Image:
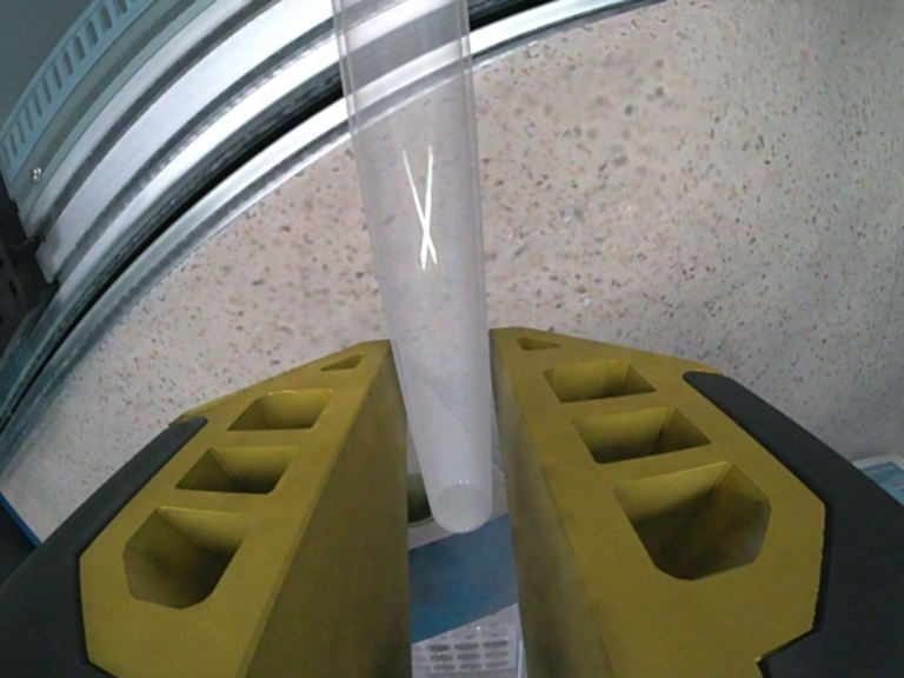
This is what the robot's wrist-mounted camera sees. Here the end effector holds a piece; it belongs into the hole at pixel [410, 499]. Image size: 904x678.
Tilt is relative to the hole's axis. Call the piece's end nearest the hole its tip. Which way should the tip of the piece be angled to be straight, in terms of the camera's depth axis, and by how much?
Toward the camera, 15°
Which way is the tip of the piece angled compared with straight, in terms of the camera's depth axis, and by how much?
Away from the camera, 15°
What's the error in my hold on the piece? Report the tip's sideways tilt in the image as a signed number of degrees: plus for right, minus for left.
2°
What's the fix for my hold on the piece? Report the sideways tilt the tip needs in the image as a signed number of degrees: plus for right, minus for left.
-2°
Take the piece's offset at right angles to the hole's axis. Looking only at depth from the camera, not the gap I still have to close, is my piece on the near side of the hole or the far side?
It's on the near side.
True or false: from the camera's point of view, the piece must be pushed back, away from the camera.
True
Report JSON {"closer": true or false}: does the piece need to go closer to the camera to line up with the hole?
{"closer": false}
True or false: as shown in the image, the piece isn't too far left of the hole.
True
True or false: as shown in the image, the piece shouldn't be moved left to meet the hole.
False
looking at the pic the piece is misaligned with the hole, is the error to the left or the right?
to the right
